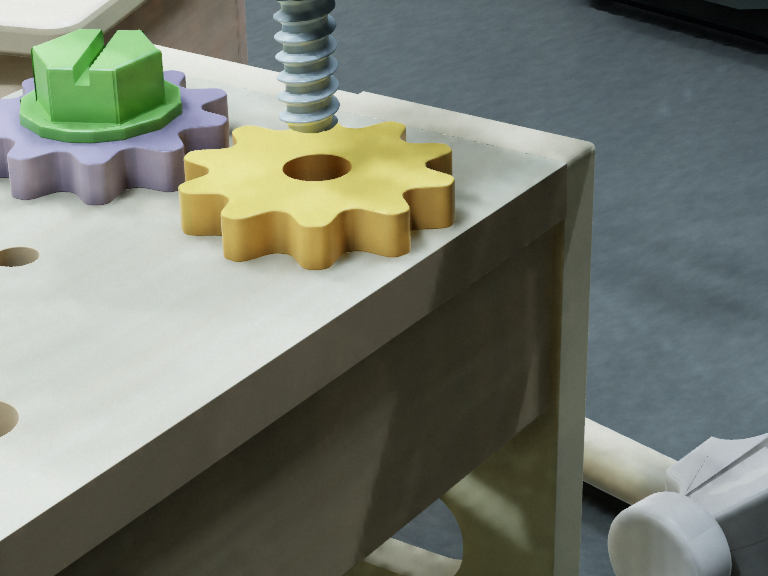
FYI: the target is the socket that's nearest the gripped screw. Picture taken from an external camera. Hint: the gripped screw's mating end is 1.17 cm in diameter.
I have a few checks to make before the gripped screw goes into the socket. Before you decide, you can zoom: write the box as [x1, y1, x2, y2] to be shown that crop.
[140, 0, 430, 290]
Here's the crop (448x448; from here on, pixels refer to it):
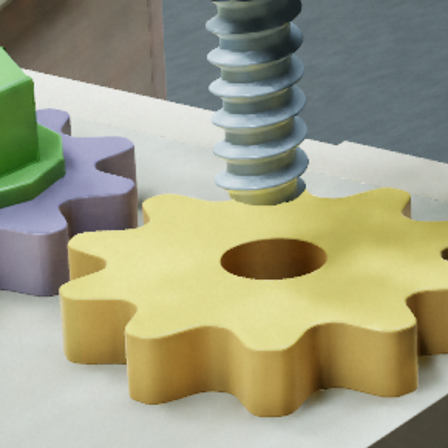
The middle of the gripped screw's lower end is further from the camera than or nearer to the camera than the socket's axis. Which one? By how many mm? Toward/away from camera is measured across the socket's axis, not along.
1 mm nearer
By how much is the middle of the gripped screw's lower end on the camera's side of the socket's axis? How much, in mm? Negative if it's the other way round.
+1
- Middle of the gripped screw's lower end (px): [262, 191]
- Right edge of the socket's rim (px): [327, 255]
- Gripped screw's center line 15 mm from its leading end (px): [256, 77]
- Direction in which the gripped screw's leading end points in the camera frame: [0.03, 0.89, 0.45]
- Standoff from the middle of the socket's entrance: 10 mm
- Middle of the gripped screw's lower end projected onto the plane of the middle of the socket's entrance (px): [265, 262]
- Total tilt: 1°
